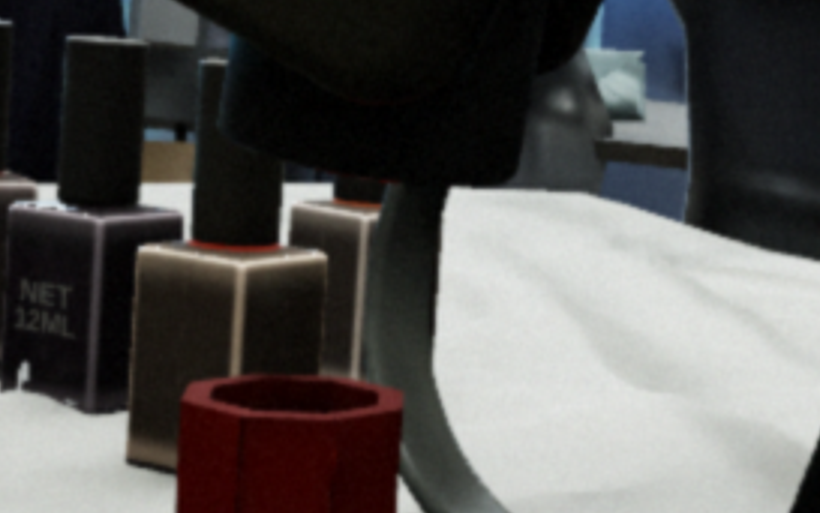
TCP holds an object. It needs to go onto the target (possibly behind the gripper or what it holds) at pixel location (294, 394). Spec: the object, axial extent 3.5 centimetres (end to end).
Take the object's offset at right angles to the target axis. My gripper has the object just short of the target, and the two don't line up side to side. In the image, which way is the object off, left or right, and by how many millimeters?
Right, 3.2 mm

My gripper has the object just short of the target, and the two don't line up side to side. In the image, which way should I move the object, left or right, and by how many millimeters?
Left, 3.2 mm

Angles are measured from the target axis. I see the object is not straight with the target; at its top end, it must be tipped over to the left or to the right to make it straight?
It must be tipped to the left.

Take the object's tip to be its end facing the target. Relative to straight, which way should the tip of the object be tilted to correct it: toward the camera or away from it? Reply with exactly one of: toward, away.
toward

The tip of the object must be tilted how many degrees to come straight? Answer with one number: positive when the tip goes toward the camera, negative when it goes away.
+6°

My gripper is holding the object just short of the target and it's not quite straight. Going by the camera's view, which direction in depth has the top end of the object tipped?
Toward the camera

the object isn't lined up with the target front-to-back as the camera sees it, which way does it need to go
forward, toward the camera

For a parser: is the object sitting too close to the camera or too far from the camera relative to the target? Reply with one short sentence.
It is too far from the camera.

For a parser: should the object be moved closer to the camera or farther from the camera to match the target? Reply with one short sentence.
It should be moved closer to the camera.
